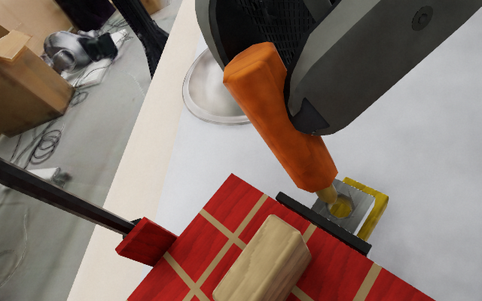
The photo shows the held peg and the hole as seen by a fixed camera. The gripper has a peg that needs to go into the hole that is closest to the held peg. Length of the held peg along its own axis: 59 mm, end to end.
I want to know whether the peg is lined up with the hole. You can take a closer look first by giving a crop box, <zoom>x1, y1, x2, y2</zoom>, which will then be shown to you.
<zoom>300, 130, 400, 230</zoom>
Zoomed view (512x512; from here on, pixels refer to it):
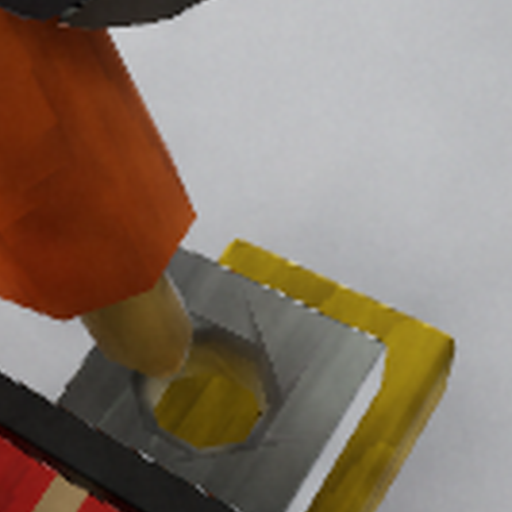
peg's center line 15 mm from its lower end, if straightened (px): (147, 256)

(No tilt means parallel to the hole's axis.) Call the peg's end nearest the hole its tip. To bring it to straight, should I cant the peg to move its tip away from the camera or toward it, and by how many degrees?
Tip away from the camera, 9°
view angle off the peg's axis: 35°
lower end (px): (162, 359)

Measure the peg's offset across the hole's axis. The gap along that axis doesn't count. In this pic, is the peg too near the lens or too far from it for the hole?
Too far
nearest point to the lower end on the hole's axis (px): (204, 381)
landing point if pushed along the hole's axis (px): (163, 366)

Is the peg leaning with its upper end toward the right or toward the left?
Its upper end is leaning toward the left.

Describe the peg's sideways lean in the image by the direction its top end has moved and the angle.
Left, 13°
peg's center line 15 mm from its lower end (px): (85, 233)
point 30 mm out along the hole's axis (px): (183, 153)
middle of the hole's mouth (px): (205, 388)
